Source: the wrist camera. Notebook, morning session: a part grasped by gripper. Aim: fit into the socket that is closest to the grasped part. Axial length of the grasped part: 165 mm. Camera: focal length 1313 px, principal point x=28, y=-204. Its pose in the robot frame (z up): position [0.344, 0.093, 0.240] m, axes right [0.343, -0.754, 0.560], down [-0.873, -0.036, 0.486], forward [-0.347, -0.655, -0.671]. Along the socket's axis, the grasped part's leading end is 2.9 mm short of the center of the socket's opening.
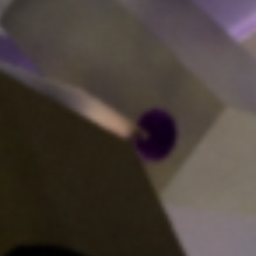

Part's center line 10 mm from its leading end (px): x=114, y=124
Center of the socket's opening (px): x=155, y=134
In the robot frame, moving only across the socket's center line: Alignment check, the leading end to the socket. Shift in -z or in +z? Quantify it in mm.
-z, 0.4 mm
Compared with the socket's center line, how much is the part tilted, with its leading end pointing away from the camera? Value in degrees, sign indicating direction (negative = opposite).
-1
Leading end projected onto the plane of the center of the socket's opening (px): x=155, y=137
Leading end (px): x=146, y=135
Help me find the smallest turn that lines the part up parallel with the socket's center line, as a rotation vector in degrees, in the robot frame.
[2, -1, 2]
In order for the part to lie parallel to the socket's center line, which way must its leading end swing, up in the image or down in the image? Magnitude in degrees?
Up, 3°
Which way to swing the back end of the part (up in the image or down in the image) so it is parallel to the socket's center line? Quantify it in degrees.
Down, 3°
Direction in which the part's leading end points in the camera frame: [0.61, 0.36, 0.71]
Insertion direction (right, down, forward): [0.61, 0.31, 0.73]
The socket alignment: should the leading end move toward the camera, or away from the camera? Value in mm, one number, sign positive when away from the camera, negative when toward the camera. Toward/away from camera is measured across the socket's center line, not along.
0.2
